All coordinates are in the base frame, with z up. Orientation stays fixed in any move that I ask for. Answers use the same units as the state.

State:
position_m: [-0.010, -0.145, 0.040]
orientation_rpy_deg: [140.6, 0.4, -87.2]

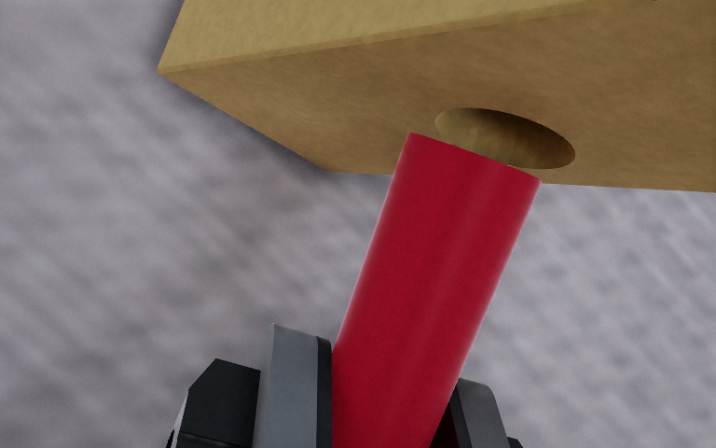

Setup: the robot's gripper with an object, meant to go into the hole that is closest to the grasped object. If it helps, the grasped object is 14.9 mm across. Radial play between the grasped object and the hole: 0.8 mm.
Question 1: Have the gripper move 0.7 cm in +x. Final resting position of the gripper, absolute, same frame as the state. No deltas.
[-0.003, -0.145, 0.040]

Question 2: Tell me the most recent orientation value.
[140.6, 0.4, -87.2]
